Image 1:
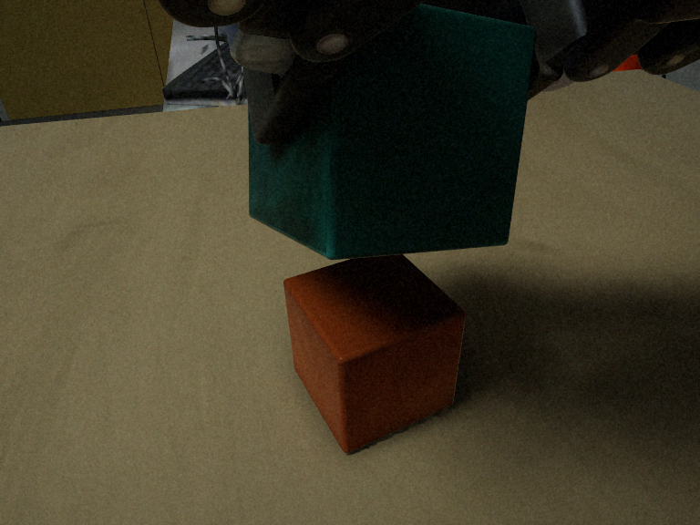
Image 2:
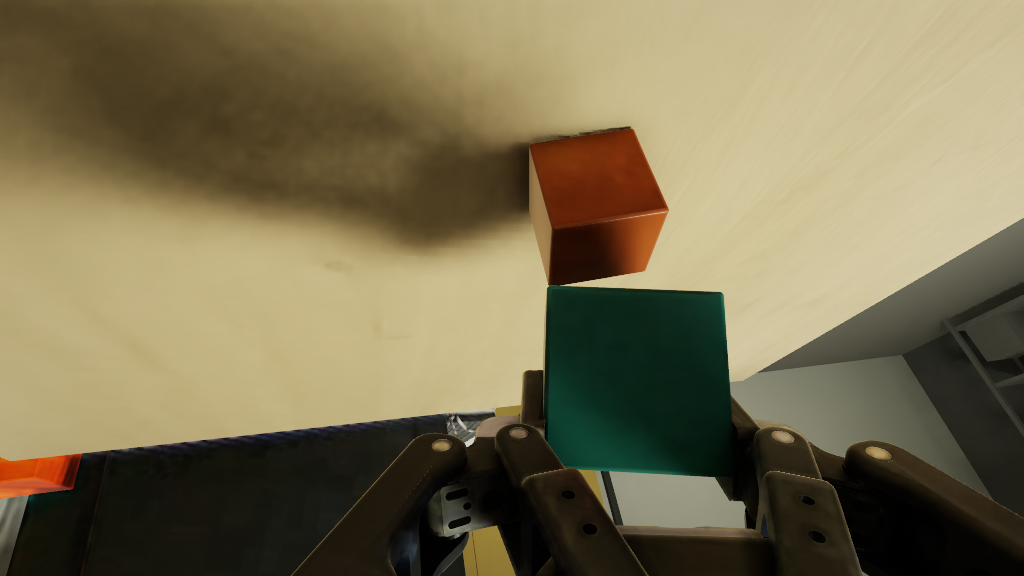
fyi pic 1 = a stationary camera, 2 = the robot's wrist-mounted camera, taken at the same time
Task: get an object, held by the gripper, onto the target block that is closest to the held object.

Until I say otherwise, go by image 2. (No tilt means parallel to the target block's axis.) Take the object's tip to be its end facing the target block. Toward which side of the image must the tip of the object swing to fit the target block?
Left
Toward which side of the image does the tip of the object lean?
Right
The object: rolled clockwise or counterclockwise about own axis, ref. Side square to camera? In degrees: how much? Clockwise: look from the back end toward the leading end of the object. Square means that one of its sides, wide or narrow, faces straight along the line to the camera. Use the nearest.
Clockwise, 10°
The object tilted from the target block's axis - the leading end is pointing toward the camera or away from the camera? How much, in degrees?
Toward, 11°
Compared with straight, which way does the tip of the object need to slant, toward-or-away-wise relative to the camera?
Away from the camera
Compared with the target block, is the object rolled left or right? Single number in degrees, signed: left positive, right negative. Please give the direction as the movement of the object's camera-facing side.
2
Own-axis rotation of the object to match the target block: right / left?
Right
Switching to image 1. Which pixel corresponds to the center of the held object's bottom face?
(370, 231)
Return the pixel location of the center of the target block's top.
(370, 294)
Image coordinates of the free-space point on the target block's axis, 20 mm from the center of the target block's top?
(370, 234)
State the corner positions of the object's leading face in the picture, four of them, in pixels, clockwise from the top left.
(247, 217), (397, 212), (509, 246), (327, 262)
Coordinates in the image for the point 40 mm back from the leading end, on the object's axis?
(382, 69)
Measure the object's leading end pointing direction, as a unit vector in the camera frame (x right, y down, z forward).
[-0.06, 0.96, 0.26]
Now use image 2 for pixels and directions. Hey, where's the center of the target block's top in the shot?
(604, 253)
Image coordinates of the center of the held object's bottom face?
(621, 305)
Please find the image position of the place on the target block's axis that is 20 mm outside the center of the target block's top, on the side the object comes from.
(620, 302)
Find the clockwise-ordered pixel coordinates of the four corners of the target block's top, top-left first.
(552, 229), (672, 209), (646, 272), (547, 289)
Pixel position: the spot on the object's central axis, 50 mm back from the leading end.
(621, 462)
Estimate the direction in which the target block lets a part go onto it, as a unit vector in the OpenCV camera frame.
[-0.18, -0.86, 0.49]
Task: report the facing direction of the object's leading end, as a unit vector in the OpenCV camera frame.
[0.05, -0.97, 0.24]
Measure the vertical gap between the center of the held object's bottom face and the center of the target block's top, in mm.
21.1 mm
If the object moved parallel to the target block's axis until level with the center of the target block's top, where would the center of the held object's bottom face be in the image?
(604, 253)
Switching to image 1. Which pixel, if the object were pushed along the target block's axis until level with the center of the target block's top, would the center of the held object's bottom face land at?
(370, 293)
